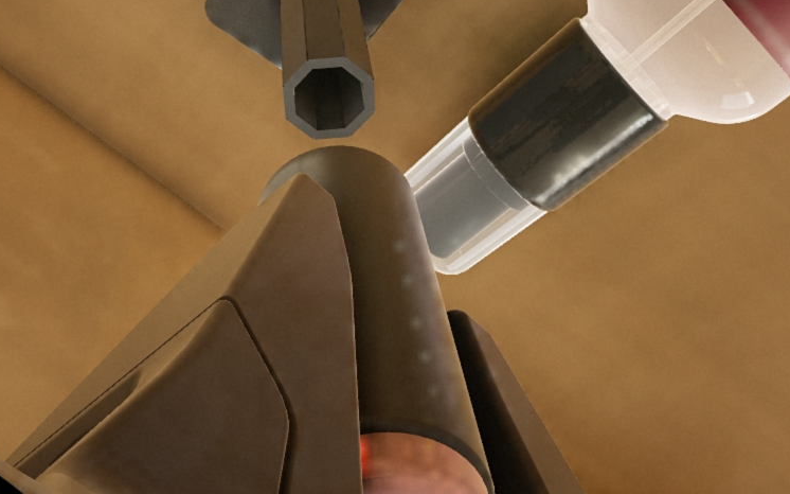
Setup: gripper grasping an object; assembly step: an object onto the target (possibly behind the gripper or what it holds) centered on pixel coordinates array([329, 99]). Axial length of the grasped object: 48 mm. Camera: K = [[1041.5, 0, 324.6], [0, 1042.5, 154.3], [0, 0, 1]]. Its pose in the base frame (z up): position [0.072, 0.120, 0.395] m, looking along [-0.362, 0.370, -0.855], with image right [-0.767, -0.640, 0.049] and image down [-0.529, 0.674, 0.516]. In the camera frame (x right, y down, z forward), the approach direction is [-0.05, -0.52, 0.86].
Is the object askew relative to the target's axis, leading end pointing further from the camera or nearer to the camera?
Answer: Further

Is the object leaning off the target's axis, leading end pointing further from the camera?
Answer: Yes

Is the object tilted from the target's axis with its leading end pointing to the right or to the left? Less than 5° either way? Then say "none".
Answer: none

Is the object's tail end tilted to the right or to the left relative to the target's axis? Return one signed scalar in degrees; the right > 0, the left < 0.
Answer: +1

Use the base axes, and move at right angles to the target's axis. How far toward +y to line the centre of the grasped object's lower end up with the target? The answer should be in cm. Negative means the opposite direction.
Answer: +0.1

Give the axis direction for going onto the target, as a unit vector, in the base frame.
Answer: [0.00, 0.00, -1.00]

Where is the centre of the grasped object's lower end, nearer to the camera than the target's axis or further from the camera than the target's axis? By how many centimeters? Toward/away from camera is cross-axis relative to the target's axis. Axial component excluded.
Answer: 0.3 cm nearer

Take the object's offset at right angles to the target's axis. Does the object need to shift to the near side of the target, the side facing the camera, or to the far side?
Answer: far

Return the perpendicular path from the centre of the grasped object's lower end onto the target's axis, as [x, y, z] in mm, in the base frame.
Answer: [-2.2, 1.4, 0.0]

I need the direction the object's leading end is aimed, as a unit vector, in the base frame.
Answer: [-0.06, 0.09, -0.99]

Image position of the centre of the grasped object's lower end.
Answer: [337, 219]

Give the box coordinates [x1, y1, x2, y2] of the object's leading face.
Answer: [256, 145, 417, 287]

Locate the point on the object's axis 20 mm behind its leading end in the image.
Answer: [352, 327]

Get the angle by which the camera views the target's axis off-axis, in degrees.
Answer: 28

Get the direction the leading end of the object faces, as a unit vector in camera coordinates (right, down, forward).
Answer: [-0.06, -0.42, 0.91]

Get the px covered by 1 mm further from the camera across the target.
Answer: 6.6

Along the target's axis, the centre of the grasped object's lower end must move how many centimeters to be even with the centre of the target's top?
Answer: 3.2 cm

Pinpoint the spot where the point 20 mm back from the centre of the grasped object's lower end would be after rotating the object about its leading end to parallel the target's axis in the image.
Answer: [350, 346]

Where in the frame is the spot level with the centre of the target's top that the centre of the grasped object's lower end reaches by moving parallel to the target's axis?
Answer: [323, 82]
